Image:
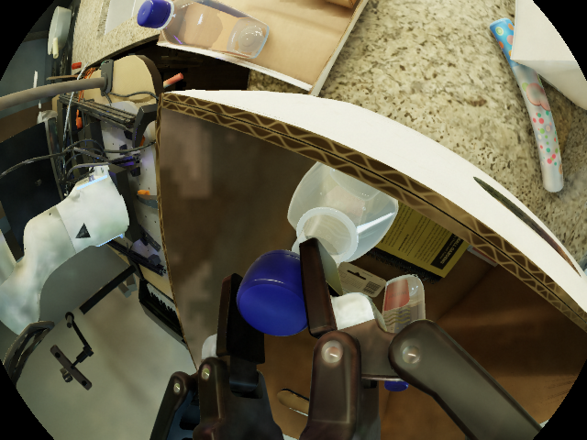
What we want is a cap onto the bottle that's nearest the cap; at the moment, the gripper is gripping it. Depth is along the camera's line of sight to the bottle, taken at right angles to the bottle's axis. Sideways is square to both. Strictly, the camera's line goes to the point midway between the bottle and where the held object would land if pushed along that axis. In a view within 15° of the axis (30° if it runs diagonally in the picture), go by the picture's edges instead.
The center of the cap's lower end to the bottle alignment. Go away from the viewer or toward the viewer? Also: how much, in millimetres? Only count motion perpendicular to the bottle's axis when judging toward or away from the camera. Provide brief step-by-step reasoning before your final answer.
Leading end at (284, 279), bottle at (315, 257)
Gap along the axis ≈ 12.0 mm
Pushed straight on, it lands at (294, 263)
Its miss has a component of 15.1 px away from the viewer
Scale that way ≈ 1.58 px/mm
Offset = 15.1 / 1.58 = 9.6 mm
Answer: toward, 9.6 mm

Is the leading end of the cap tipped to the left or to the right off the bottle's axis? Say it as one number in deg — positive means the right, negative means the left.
-9

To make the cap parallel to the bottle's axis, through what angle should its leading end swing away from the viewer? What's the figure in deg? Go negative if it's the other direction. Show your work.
If it were straight, the cap would be seen about 50° from end-on
It's seen about 36° from end-on
Its rear end leans 50 - 36 = 14° toward the viewer, so its leading end points away from the viewer
Answer: -14

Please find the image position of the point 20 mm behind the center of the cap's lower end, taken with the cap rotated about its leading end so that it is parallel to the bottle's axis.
(262, 311)

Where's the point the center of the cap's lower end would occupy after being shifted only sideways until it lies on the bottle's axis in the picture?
(305, 274)

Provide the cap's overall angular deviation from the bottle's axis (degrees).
17°
